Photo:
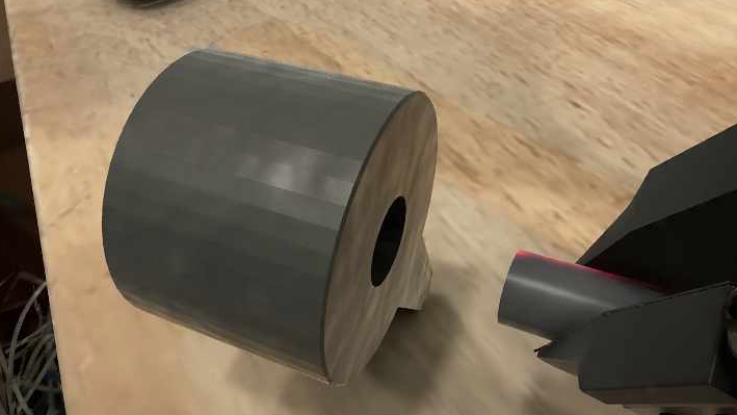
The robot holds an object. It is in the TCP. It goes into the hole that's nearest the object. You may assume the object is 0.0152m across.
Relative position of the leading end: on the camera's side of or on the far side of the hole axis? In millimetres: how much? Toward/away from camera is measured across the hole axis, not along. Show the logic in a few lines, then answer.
Leading end at (510, 286), hole at (389, 241)
Gap along the axis ≈ 27.0 mm
Pushed straight in, it lands at (383, 247)
Its miss has a component of 3.9 px towards the camera
Scale that way ≈ 1.18 px/mm
Offset = 3.9 / 1.18 = 3.3 mm
=> 3.3 mm to the camera's side
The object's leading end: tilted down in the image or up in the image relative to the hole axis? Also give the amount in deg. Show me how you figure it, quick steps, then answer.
Leading end at (510, 286)
10 mm back along its center line: (562, 302)
If it were straight, that would be at (562, 302)
The difference has a component of 0.1 px up in the image
At about 5.23 px/mm, that's 0.1 / 5.23 = 0.0 mm
Its back end leans asin(0.0 / 10) = 0° that way
=> 0°
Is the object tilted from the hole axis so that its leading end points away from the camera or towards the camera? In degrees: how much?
6° away
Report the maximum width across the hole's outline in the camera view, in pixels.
95
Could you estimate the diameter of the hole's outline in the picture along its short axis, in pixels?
24
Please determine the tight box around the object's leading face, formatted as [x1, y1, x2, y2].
[497, 249, 522, 323]
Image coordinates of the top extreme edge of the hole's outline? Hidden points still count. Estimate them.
(402, 196)
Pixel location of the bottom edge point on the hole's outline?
(375, 287)
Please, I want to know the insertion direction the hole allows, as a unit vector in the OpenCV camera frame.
[-0.91, -0.27, 0.33]
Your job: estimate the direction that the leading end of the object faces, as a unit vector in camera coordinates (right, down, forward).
[-0.87, -0.25, 0.42]
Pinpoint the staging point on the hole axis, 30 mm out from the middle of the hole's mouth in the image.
(528, 283)
